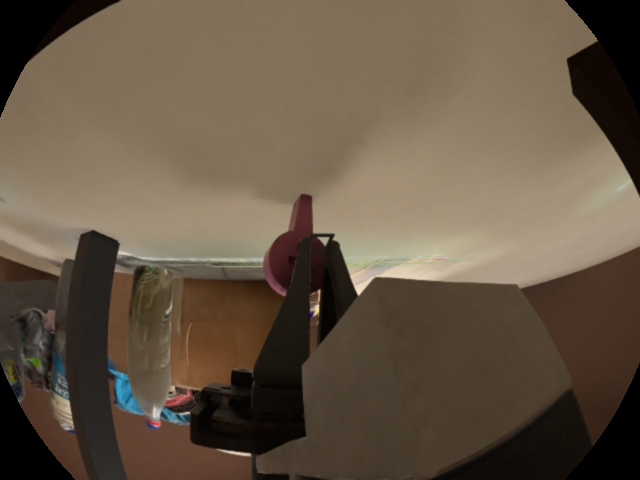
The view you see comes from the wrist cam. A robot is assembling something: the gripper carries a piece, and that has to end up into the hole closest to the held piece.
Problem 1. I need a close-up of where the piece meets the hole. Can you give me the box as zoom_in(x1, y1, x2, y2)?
zoom_in(250, 220, 350, 320)
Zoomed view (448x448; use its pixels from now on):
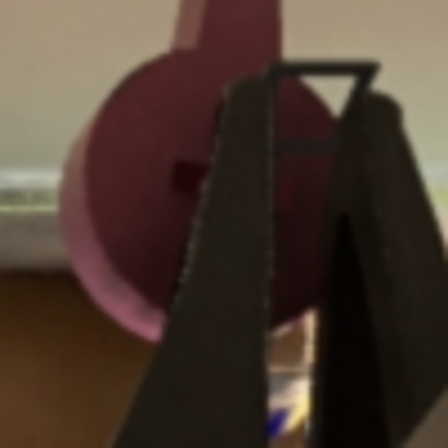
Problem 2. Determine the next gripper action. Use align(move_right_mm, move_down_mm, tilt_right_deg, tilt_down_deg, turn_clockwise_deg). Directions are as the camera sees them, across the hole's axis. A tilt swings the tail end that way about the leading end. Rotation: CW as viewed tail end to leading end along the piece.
align(-4.1, 2.7, 11, 15, 8)
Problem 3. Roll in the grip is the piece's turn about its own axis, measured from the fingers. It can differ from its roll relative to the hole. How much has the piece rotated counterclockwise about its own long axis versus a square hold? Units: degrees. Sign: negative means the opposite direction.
10
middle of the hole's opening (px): (231, 185)
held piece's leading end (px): (290, 148)
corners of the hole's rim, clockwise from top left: (173, 158), (289, 180), (287, 210), (170, 189)
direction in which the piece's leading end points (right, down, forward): [-0.23, 0.57, 0.79]
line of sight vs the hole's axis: 26°
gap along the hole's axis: 11 mm
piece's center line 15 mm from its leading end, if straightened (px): (341, 114)
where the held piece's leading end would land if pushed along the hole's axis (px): (258, 170)
